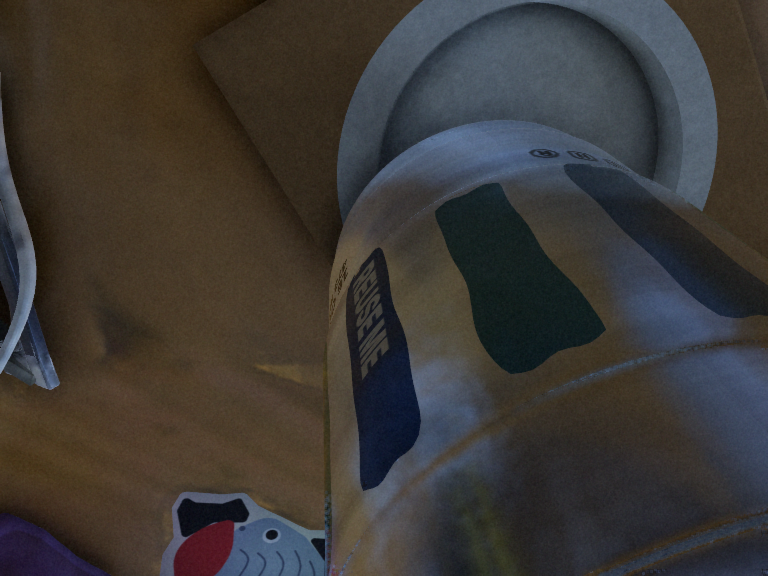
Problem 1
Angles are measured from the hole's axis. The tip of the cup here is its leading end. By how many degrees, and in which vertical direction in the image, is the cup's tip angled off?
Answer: 11° up

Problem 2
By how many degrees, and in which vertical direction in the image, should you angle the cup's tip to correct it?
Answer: 11° down

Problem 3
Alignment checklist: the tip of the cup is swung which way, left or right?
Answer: right

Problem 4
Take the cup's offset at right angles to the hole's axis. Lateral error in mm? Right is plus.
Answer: -13 mm

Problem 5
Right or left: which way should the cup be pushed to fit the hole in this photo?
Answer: It should be pushed to the right.

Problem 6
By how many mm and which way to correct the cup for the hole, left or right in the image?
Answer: 13 mm right

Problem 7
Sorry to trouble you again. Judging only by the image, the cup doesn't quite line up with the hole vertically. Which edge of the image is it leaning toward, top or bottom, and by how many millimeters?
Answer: Bottom, 18 mm

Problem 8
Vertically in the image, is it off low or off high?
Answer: Low
